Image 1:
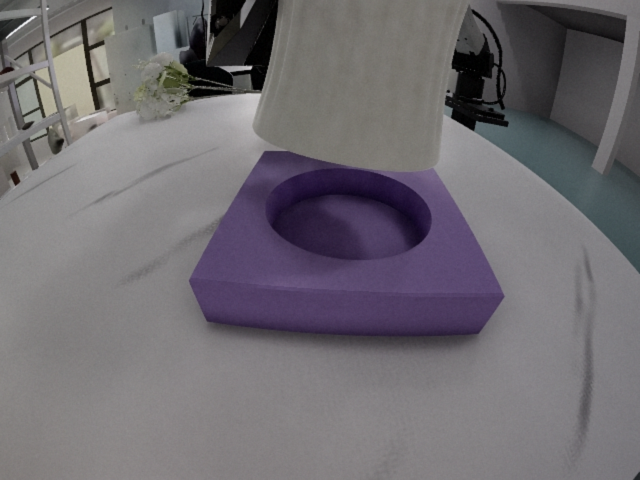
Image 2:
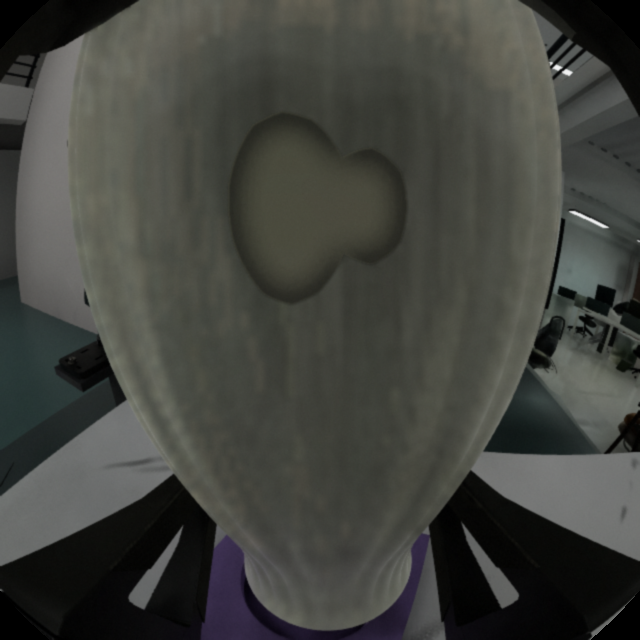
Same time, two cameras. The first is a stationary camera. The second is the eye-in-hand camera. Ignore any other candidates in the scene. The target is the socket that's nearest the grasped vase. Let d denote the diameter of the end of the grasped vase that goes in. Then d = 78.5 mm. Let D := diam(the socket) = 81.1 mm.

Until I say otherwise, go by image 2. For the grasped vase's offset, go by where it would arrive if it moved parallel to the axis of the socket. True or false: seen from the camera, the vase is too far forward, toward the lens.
False

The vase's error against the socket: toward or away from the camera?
Away

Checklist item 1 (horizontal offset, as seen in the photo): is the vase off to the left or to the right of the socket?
Right

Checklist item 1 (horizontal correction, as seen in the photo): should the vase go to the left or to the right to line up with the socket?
Left

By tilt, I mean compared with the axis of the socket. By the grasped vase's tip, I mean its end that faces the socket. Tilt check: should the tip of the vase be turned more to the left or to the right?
left
